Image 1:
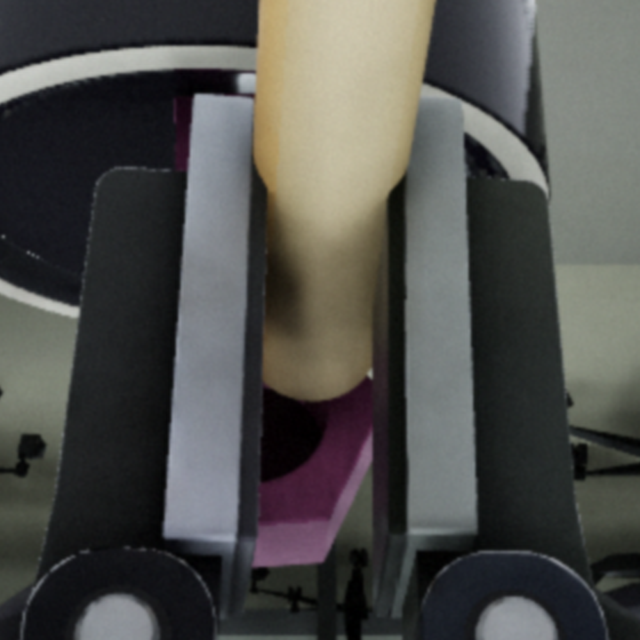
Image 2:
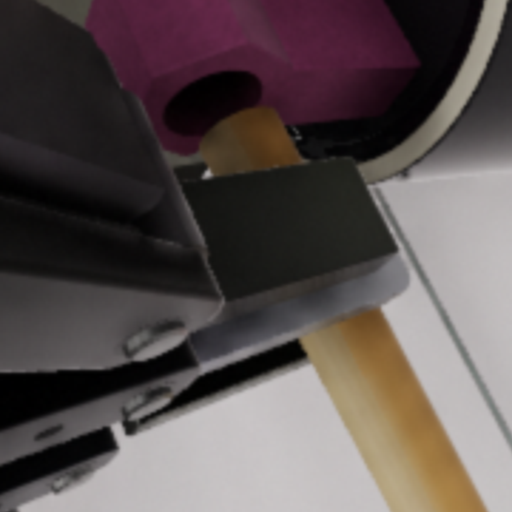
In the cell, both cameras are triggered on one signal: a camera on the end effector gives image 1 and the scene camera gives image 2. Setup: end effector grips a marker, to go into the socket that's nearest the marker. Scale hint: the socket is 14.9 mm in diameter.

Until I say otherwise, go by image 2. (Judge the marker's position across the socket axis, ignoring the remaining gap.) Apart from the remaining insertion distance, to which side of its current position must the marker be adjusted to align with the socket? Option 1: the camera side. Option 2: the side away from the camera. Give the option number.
1
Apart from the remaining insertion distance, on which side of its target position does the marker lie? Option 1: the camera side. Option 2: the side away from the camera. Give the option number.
2
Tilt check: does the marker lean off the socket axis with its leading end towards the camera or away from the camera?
Towards
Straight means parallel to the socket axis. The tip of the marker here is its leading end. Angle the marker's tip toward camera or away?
away
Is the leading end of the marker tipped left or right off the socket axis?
Left
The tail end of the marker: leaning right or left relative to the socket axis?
Right
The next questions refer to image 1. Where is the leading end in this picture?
(311, 339)
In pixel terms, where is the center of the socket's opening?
(252, 407)
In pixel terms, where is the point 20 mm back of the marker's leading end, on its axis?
(322, 238)
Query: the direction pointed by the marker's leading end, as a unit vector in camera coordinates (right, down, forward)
[-0.06, 0.52, 0.86]
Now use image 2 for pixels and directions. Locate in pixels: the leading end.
(238, 132)
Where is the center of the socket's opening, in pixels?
(213, 104)
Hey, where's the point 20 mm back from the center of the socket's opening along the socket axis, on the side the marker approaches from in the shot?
(266, 223)
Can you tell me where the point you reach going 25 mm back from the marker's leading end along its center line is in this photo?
(314, 274)
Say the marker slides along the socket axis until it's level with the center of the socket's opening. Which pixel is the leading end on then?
(236, 127)
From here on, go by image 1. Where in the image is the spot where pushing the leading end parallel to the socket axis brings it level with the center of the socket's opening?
(311, 343)
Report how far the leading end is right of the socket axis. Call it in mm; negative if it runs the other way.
6
